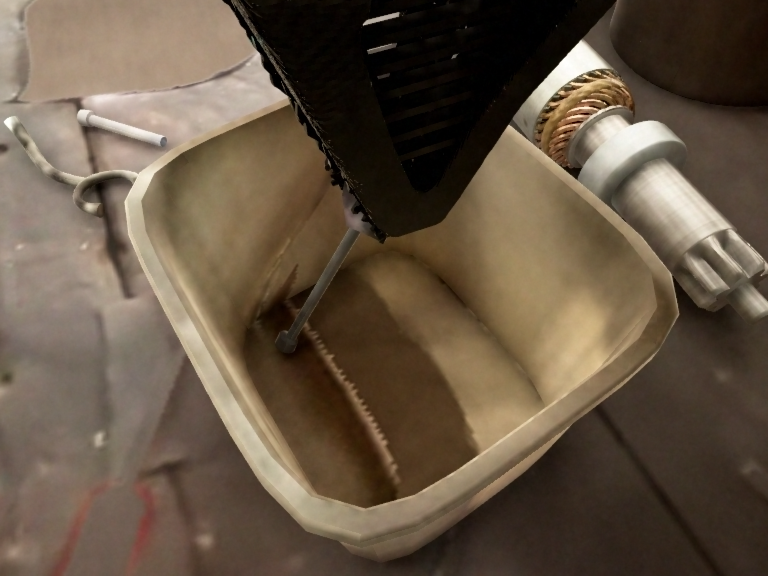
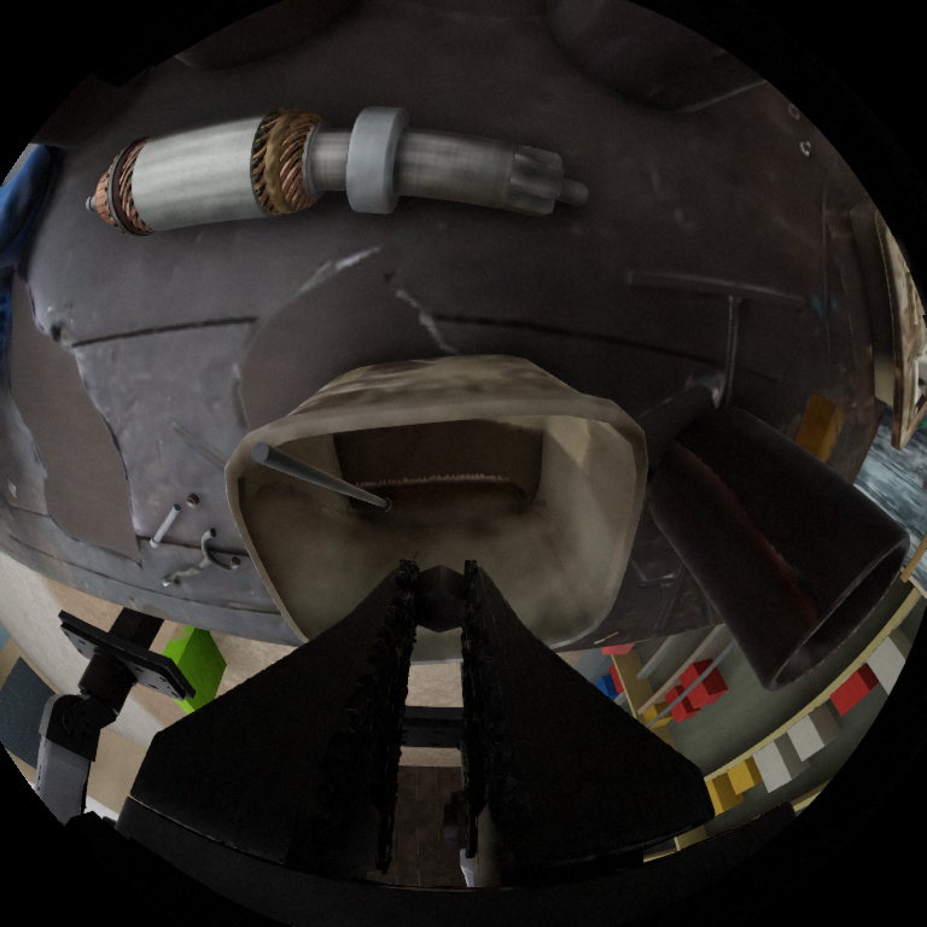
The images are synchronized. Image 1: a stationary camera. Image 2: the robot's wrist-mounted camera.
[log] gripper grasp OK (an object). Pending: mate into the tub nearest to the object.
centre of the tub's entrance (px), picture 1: (380, 234)
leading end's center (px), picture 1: (381, 212)
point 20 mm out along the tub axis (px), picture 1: (377, 174)
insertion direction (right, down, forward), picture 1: [0.03, 0.56, 0.83]
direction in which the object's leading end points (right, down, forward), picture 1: [0.04, 0.62, 0.78]
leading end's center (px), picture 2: (440, 587)
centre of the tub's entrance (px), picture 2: (443, 573)
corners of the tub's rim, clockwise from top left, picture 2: (216, 446), (648, 408), (594, 638), (317, 659)
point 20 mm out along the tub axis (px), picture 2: (445, 628)
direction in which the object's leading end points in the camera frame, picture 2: [0.00, -0.46, 0.89]
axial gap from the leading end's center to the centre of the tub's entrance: 6.6 mm
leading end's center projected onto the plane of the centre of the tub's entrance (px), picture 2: (440, 571)
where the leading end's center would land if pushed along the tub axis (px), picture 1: (382, 230)

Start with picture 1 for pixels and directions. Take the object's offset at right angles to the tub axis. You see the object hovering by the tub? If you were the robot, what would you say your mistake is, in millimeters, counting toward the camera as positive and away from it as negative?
-1.2 mm

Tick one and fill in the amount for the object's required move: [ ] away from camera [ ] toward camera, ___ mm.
Toward camera, 1.2 mm

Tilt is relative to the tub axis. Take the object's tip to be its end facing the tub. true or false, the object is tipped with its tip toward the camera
true

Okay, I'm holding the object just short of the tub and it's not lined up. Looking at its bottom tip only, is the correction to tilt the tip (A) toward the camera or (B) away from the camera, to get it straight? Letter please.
B

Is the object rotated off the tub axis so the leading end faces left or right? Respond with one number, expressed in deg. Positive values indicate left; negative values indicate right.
-1

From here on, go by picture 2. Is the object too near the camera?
Yes

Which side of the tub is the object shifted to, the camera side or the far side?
The camera side, 1.0 mm.

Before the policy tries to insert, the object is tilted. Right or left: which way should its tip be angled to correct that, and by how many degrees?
Left, 4 degrees

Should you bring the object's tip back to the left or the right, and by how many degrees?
The left, 4°
